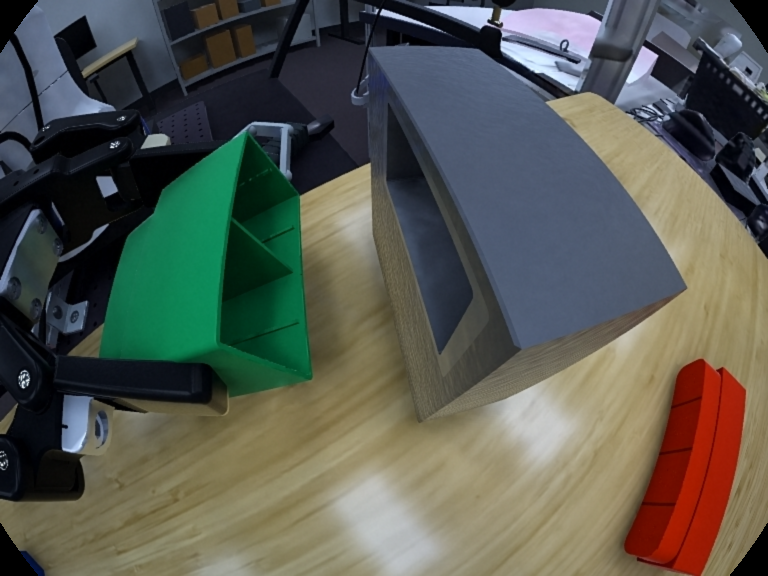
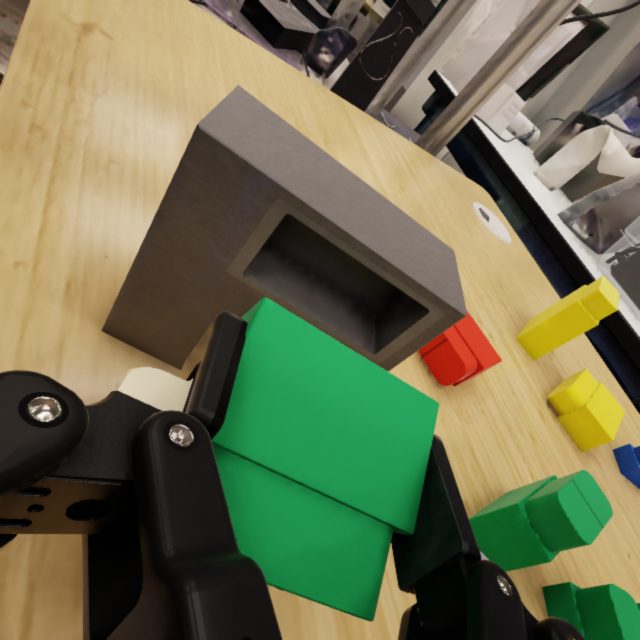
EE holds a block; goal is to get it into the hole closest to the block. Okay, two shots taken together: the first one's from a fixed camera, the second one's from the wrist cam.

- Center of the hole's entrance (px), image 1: [413, 216]
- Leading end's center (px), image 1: [270, 241]
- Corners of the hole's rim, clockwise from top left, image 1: [387, 101], [474, 295], [439, 356], [386, 182]
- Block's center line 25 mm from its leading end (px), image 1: [202, 275]
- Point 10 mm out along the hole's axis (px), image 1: [375, 221]
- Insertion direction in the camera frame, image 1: [0.98, -0.17, 0.11]
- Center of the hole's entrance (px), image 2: [336, 293]
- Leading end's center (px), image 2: [331, 366]
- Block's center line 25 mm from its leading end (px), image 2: [304, 443]
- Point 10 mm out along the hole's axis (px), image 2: [333, 310]
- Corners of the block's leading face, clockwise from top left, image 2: [226, 329], [264, 295], [441, 403], [378, 415]
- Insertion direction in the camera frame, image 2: [0.12, -0.67, 0.73]
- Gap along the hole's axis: 36.3 mm
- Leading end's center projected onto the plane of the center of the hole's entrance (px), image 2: [341, 293]
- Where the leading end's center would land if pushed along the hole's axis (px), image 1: [415, 217]
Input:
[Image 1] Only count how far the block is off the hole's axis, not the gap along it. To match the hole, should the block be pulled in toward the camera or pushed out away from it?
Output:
Pushed out
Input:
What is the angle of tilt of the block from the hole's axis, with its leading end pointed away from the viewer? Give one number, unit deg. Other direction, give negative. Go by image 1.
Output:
-15.5
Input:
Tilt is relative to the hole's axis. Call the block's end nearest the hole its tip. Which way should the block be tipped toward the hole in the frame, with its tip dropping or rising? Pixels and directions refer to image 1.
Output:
dropping
